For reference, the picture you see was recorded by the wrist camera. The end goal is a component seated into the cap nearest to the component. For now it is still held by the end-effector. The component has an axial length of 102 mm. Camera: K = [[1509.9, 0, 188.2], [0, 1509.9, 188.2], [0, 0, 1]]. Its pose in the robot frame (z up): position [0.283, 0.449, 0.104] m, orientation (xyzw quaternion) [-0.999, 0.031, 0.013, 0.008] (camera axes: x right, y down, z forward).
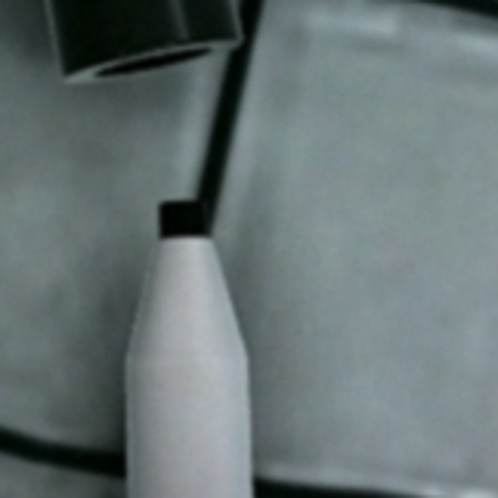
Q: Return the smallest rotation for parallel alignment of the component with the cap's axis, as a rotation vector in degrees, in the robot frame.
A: [9, 1, 10]

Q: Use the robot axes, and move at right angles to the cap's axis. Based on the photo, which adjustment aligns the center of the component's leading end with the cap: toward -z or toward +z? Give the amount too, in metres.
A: Can't tell exactly from this view: somewhere between 0.006 m -z and 0.004 m +z. I'd look again from closer, or from another side.

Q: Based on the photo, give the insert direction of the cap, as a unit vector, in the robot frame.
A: [-0.15, 0.99, 0.00]

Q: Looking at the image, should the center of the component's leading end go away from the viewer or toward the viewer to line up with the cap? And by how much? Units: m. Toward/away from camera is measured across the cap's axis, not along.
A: Hard to tell from this view: somewhere between 0.001 m toward and 0.010 m away. I'd look again from closer, or from another side.

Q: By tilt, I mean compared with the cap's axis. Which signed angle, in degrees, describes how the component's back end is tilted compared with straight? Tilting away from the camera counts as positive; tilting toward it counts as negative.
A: -8°

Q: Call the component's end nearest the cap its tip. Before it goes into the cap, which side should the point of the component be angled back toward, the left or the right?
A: It should be angled back toward the left.

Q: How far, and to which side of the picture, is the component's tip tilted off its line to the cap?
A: 10° to the right

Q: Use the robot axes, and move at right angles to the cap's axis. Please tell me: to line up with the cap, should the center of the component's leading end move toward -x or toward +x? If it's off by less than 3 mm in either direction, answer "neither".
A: neither
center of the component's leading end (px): (182, 203)
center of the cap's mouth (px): (152, 62)
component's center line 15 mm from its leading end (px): (187, 383)
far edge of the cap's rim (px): (153, 68)
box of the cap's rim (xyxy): [94, 48, 211, 76]
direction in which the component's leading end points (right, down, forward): [-0.03, -0.99, 0.16]
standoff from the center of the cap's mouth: 0.012 m
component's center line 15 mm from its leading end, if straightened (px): (220, 378)
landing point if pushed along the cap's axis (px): (151, 60)
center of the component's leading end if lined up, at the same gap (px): (183, 203)
